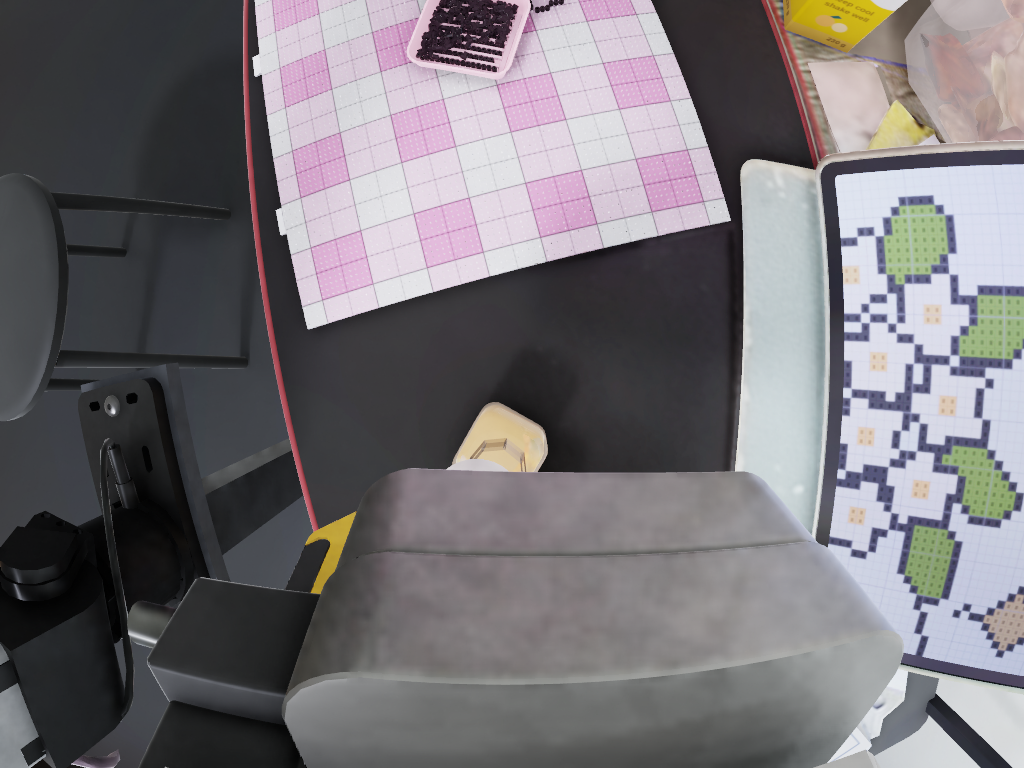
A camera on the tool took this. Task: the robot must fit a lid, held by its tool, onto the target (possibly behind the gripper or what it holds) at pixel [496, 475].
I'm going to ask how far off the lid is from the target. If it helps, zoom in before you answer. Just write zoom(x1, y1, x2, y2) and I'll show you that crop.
zoom(380, 410, 550, 580)
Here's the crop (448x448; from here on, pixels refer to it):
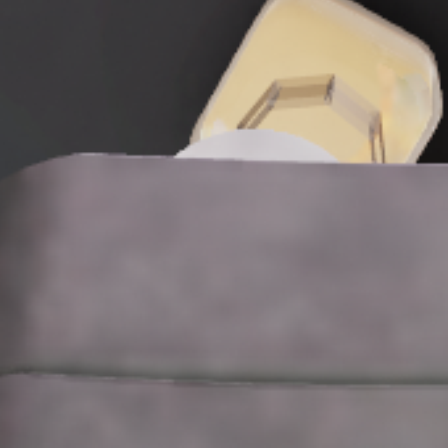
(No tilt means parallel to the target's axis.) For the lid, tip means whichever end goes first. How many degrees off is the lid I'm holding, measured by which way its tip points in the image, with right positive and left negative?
-8°
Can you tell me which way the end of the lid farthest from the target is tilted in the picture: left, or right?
Right
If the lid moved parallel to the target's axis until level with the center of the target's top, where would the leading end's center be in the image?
(279, 163)
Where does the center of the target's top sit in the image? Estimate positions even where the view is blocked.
(306, 171)
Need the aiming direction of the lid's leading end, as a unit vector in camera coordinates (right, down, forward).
[-0.12, -0.06, 0.99]
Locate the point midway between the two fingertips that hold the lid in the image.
(261, 226)
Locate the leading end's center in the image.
(253, 247)
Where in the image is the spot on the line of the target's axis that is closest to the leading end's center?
(285, 257)
